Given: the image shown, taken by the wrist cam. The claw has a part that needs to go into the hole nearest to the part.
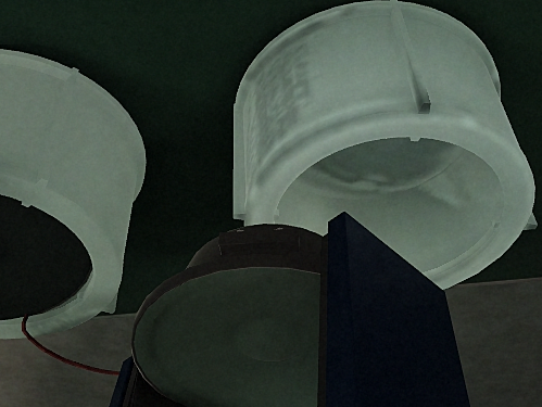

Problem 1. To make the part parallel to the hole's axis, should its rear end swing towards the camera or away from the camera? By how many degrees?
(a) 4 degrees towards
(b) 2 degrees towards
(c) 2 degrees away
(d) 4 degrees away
d
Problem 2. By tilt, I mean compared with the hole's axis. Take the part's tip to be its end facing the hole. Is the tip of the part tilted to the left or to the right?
The tip is tilted to the right.
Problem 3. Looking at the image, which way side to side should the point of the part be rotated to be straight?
Left
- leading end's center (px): (272, 274)
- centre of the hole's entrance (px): (388, 223)
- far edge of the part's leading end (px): (283, 323)
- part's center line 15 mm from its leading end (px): (270, 336)
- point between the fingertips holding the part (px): (272, 333)
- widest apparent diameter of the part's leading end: 161 px
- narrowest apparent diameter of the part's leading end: 105 px
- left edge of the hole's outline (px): (274, 236)
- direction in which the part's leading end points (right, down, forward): [0.03, -0.63, 0.77]
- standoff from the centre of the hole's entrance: 11 mm
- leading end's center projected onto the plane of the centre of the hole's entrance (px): (270, 232)
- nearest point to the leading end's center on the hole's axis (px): (397, 264)
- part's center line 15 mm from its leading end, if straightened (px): (275, 339)
